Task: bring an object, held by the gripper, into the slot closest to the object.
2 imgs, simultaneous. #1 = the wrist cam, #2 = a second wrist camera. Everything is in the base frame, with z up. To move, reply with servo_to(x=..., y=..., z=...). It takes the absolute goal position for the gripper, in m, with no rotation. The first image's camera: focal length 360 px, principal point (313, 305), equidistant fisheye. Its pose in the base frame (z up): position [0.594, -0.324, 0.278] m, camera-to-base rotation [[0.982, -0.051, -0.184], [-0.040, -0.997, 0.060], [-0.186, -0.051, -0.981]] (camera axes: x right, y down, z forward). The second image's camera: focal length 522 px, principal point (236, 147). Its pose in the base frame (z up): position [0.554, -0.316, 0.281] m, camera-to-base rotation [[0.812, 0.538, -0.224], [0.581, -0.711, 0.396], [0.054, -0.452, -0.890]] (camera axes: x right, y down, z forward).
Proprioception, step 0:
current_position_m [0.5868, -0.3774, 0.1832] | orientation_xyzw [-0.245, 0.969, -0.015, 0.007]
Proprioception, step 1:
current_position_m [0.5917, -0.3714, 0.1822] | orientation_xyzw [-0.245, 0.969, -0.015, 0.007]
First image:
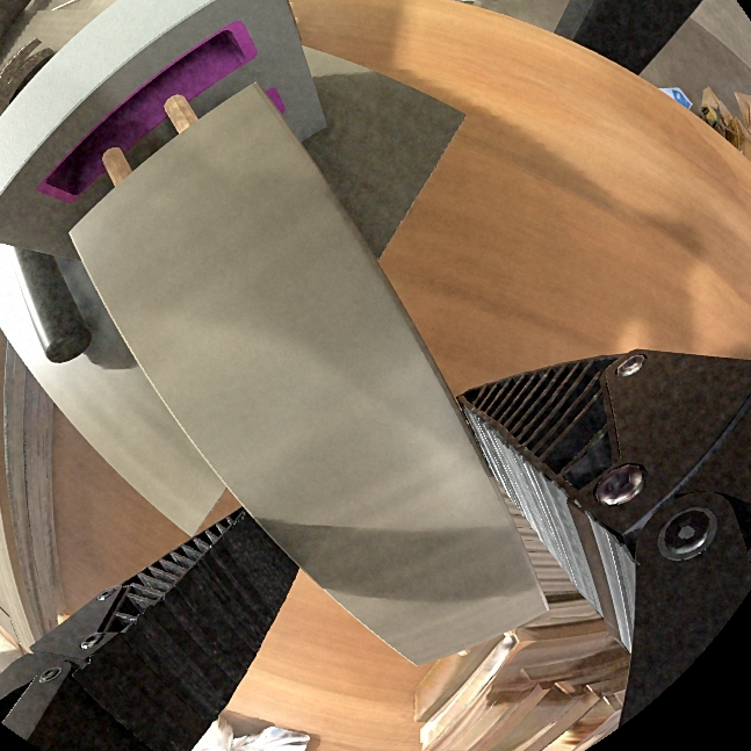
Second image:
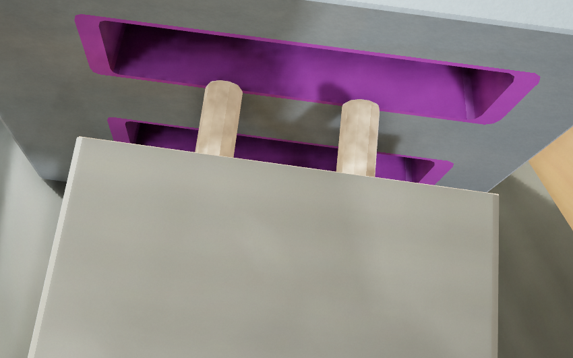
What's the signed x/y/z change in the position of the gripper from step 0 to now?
[0.0049, 0.0060, -0.0010]

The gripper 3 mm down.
servo_to(x=0.5917, y=-0.3714, z=0.1792)

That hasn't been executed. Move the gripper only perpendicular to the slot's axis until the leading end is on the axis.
servo_to(x=0.5926, y=-0.3709, z=0.1823)
